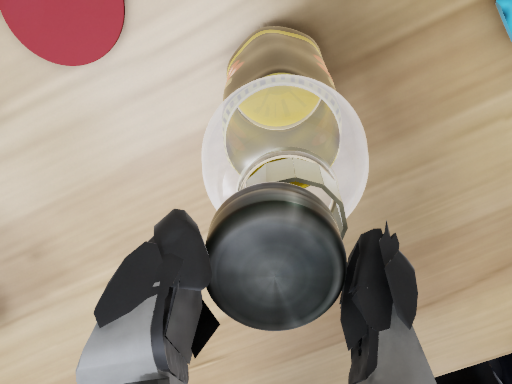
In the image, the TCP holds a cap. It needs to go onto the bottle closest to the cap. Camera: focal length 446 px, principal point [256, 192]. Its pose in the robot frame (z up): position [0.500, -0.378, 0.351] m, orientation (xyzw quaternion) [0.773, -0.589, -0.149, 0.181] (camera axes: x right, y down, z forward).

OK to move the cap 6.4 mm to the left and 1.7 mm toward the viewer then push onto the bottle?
No. That move goes the wrong way. Tilt the cap's back end 6° away from the viewer, pivoting on its leading end. Shift the cap 6.4 mm to the right and 1.7 mm toward the viewer. Then guide it straight on.

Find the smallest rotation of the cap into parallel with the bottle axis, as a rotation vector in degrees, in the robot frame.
[2, -6, 0]

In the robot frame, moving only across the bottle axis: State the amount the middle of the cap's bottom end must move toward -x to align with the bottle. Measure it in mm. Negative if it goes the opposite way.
-3.8

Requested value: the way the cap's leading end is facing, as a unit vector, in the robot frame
[-0.10, -0.03, -0.99]

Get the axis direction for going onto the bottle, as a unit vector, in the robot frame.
[0.00, 0.00, -1.00]

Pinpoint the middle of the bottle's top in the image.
[292, 226]

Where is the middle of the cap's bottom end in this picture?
[273, 242]

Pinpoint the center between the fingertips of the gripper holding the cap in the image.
[276, 229]

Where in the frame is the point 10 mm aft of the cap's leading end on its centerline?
[273, 258]

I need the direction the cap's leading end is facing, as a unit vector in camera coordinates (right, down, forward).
[0.02, -0.36, 0.93]

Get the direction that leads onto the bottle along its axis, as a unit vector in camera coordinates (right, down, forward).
[0.02, -0.46, 0.89]

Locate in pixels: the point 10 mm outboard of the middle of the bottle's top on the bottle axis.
[294, 244]

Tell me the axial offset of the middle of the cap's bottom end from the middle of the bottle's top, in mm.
6.0 mm

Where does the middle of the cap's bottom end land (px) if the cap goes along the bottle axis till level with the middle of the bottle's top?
[273, 232]

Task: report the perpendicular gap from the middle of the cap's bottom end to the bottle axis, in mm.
6.7 mm

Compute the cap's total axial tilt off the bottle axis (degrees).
6°
